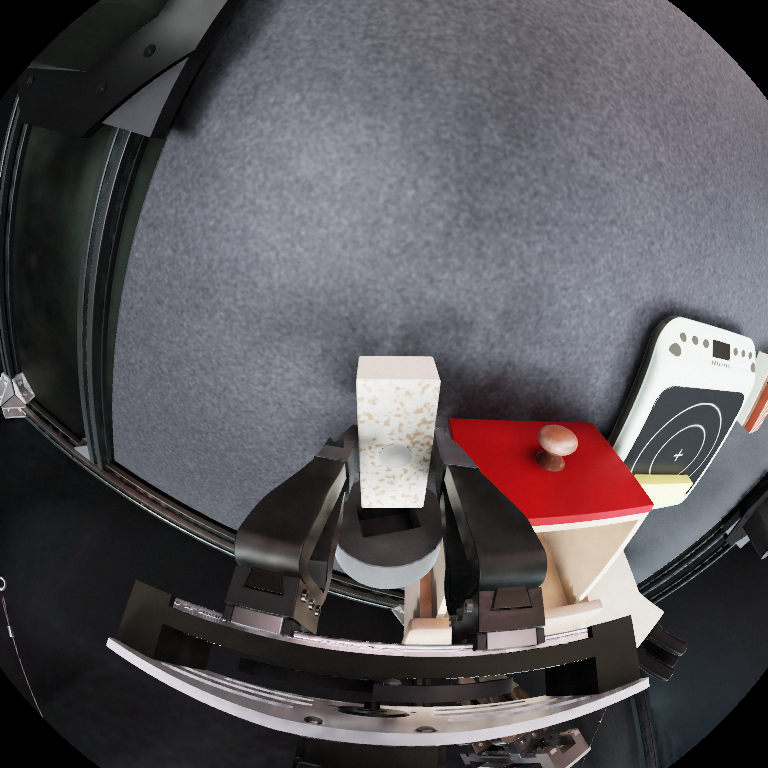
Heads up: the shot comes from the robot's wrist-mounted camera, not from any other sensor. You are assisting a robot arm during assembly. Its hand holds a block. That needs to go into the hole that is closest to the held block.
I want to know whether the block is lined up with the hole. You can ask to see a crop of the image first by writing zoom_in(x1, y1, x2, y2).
zoom_in(220, 330, 500, 610)
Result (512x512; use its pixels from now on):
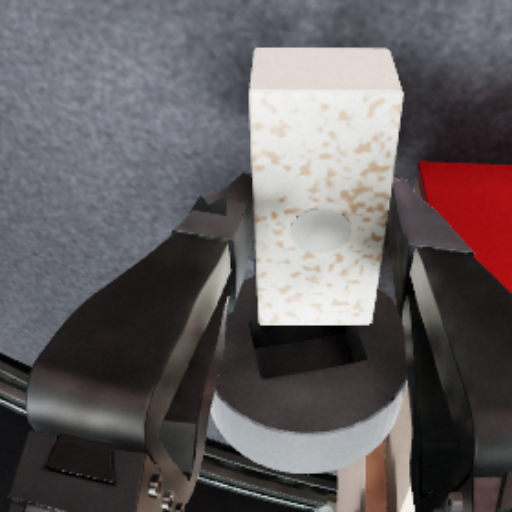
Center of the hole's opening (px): (306, 341)
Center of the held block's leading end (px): (314, 298)
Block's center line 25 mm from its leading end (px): (317, 235)
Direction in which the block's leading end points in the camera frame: [-0.01, 0.86, 0.51]
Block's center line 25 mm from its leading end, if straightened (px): (317, 236)
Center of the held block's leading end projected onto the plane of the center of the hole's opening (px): (311, 348)
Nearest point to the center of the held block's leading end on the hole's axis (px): (309, 290)
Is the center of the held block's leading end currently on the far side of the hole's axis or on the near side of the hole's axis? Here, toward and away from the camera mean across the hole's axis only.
Near side
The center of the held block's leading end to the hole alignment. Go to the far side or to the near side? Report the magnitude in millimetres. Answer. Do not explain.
2.8 mm to the far side
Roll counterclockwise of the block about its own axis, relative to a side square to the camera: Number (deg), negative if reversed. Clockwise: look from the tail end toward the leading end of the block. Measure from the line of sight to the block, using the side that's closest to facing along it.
3.9
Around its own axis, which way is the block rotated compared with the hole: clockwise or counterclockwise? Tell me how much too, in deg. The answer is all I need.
12.3° clockwise
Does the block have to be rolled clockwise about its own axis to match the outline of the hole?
No
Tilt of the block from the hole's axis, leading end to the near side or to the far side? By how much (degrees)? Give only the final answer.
0.4° to the near side
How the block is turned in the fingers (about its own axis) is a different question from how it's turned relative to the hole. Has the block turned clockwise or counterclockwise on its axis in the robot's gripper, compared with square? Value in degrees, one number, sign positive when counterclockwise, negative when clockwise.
4.6
